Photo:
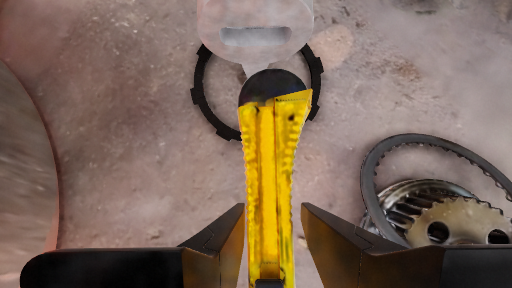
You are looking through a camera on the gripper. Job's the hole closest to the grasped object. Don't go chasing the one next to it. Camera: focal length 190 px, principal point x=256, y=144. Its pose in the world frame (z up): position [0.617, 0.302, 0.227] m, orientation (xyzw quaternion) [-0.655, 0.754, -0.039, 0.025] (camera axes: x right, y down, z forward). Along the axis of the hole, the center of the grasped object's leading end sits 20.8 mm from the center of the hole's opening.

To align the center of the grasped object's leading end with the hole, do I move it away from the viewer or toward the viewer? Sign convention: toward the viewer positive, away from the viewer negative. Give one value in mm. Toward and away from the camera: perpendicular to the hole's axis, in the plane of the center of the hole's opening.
2

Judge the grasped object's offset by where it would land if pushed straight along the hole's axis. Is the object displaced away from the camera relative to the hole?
Yes

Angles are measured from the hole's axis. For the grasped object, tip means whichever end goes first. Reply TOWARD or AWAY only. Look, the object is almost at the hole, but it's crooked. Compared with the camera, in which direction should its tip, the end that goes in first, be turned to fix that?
TOWARD

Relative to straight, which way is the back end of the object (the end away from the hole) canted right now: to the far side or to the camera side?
Camera side

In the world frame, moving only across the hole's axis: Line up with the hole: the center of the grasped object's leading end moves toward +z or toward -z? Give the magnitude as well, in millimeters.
+z, 1 mm

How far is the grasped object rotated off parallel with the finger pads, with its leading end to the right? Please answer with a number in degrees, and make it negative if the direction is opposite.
0

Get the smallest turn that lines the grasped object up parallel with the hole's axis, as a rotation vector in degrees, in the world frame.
[0, -4, 1]

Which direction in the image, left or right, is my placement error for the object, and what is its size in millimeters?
Right, 10 mm

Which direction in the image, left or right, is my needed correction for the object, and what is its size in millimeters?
Left, 10 mm
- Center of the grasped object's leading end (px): x=272, y=70
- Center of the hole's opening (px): x=255, y=37
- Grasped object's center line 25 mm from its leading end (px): x=273, y=109
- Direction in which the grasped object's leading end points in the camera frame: [-0.01, -0.99, 0.16]
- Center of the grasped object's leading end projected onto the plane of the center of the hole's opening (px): x=271, y=38
